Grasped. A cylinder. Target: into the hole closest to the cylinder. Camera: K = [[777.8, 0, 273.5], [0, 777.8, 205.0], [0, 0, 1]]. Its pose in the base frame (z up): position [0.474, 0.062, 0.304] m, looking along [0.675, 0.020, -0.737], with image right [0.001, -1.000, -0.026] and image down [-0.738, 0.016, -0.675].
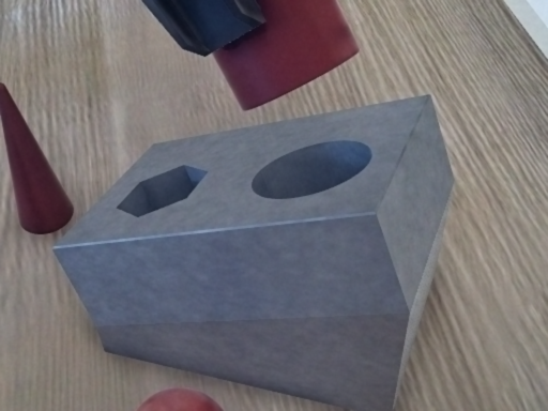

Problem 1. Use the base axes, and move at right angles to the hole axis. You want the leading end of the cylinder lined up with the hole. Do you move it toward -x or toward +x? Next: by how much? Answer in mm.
3.8 mm +x
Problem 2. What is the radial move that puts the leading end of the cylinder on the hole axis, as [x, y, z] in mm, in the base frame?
[3.8, 6.8, -3.8]
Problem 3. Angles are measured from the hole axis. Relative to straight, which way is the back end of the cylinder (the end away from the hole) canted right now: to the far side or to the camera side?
Far side
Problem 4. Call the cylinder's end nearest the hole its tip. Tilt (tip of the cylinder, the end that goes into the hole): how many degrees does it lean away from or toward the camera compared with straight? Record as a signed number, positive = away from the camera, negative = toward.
-13°
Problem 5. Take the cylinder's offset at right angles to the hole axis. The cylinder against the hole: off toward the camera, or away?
toward the camera
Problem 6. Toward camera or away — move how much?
5.6 mm away from the camera.
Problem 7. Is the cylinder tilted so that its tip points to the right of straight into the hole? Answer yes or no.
yes
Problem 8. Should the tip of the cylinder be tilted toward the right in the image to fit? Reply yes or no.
no
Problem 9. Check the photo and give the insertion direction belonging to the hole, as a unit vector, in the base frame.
[-0.32, -0.32, -0.89]
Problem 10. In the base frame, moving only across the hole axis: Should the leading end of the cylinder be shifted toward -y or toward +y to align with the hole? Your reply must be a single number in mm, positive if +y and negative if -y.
6.8
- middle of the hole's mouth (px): (310, 168)
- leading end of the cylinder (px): (301, 82)
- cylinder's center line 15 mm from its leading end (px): (278, 37)
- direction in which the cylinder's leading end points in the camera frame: [0.47, 0.86, 0.22]
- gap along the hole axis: 30.9 mm
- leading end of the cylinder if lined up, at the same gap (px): (279, 84)
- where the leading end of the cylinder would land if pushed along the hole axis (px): (331, 168)
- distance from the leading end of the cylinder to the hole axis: 8.6 mm
